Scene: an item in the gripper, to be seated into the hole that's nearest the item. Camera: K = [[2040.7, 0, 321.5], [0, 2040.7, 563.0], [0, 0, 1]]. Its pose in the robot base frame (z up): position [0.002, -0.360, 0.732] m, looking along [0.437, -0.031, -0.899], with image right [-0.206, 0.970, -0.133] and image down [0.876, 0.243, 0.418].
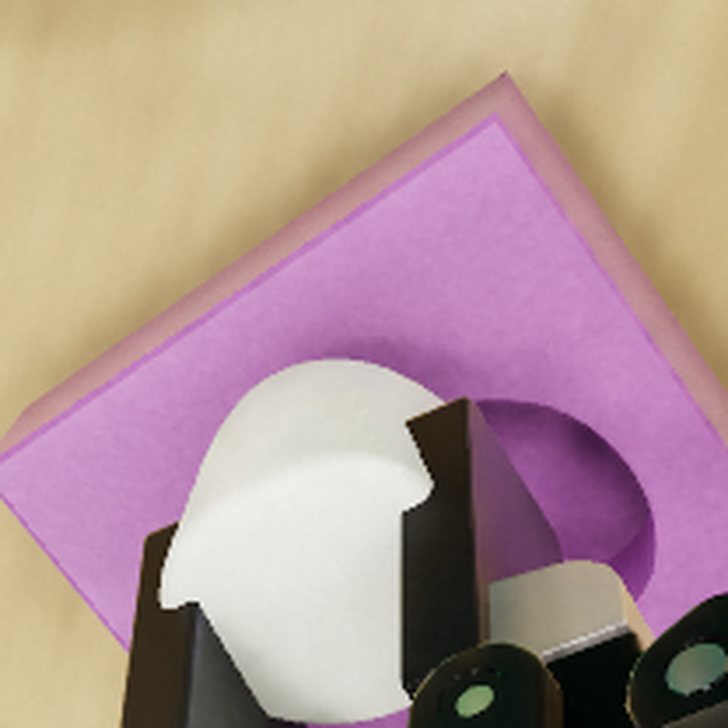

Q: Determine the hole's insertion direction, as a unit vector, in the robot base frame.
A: [0.00, 0.00, -1.00]
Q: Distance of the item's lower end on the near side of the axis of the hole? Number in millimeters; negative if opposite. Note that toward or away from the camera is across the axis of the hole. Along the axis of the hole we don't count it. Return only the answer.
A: 5.1
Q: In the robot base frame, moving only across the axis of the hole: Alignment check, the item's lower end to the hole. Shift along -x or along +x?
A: +x
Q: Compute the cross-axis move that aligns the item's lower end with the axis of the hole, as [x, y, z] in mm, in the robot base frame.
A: [4.5, 16.8, 0.0]
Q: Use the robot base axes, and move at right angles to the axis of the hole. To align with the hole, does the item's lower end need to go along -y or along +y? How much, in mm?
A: +y, 16.8 mm
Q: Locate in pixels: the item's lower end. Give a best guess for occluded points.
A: (358, 476)
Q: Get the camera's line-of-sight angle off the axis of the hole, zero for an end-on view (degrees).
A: 23.9°
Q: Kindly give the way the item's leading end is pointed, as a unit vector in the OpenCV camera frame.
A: [0.14, -0.43, 0.89]
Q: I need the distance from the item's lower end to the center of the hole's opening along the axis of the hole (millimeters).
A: 6.1 mm
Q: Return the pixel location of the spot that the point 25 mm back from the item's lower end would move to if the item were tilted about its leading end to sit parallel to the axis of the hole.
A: (327, 578)
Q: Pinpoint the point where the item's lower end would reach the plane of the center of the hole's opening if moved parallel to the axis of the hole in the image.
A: (365, 454)
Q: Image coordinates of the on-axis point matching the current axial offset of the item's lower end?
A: (504, 553)
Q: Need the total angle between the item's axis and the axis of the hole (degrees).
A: 0.6°
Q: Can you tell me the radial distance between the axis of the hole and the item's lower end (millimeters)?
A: 17.4 mm
